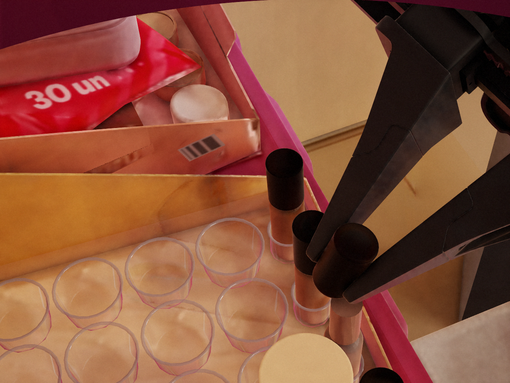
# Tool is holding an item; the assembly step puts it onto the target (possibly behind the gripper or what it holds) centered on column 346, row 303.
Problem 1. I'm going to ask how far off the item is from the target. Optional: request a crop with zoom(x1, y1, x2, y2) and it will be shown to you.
zoom(270, 230, 380, 340)
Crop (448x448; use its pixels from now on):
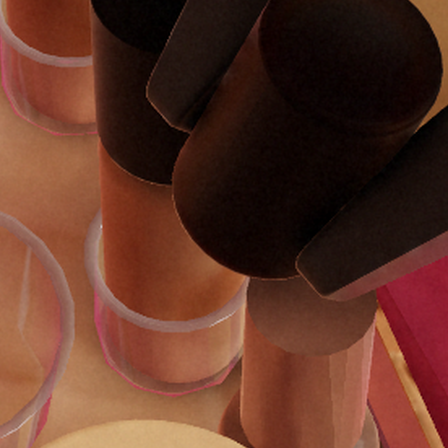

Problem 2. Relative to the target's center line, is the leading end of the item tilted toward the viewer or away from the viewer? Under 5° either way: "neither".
neither

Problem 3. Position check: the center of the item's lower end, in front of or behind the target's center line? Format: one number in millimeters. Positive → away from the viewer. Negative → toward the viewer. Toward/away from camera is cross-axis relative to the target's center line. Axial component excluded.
1

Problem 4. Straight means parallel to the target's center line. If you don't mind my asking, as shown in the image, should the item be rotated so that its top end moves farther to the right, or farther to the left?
Its top end should move 16° farther to the left.

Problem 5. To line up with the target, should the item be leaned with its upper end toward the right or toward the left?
Its upper end should be leaned toward the left.

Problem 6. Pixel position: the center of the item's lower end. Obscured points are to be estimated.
(256, 201)

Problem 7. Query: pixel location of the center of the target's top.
(311, 298)

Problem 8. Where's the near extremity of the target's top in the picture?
(307, 356)

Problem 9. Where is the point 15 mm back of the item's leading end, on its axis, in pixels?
(314, 109)

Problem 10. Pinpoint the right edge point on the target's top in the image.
(378, 303)

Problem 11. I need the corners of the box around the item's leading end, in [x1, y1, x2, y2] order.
[169, 123, 341, 282]

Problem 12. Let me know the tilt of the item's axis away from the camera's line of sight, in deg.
35

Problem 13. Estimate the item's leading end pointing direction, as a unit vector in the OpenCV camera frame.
[-0.23, 0.56, 0.79]

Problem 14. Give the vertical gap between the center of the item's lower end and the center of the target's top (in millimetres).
13

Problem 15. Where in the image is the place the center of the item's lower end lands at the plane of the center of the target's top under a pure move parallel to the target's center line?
(251, 284)

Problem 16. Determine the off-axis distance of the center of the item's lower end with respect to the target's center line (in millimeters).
5
